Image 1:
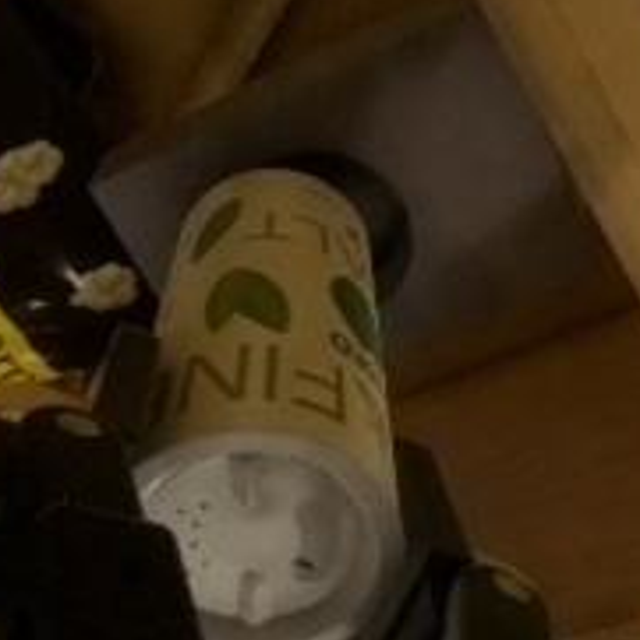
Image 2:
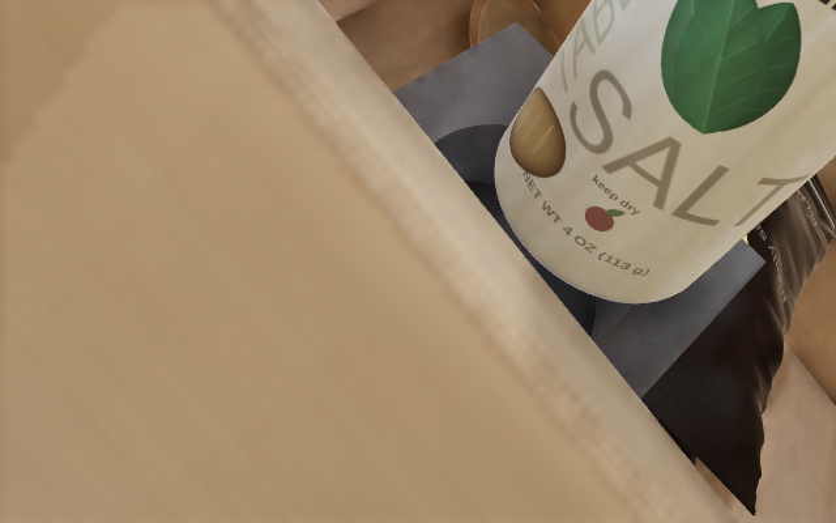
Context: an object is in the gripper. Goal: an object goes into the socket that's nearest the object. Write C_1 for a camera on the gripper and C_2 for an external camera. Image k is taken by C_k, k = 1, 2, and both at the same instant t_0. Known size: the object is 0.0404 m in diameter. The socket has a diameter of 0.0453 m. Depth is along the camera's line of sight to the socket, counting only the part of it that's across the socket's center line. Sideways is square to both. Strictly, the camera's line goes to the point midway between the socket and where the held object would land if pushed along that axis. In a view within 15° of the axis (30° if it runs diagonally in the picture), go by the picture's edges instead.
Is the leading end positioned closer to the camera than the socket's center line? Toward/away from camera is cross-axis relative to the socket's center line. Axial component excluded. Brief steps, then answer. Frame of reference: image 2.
Image 2: leading end at (597,205), socket at (529,226)
Image 1: leading end at (274,253), socket at (312,246)
Let g be the gap along the axis, d the offset away from image 2's camera, and s the offset to the right in image 2
s ≈ 6.8 mm
In image 2 it looks 10.0 mm out along the axis: 0.68 g + 0.74 d - 0.02 s = 10.0
In image 1 it looks -8.2 mm across the axis (right is positive): -0.85 d - 0.53 s = -8.2
Solving: g = 9.0 mm, d = 5.4 mm
So: no
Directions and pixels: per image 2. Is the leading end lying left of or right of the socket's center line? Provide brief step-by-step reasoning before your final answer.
Leading end at (597,205), socket at (529,226)
Gap along the axis ≈ 9.2 mm
Pushed straight in, it lands at (573,233)
Its miss has a component of 38.6 px right
Scale that way ≈ 5.64 px/mm
Offset = 38.6 / 5.64 = 6.8 mm
So: right
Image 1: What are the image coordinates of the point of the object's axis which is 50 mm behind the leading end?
(264,381)
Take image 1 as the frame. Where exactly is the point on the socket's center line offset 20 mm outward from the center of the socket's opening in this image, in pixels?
(314,286)
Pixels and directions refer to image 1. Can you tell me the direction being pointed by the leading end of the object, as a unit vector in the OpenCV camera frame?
[-0.03, -0.44, 0.90]
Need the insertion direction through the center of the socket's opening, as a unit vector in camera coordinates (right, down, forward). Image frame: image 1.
[-0.05, -0.43, 0.90]
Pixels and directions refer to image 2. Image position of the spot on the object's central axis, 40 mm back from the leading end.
(739,41)
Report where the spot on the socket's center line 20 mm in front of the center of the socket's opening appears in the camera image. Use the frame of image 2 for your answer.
(581,159)
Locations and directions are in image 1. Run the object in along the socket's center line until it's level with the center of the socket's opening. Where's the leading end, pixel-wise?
(275,235)
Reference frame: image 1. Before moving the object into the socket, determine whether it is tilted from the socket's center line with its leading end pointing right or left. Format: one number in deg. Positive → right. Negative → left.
1
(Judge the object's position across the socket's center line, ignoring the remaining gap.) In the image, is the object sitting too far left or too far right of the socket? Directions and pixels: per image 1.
Left
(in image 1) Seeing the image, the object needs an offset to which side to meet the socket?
The right
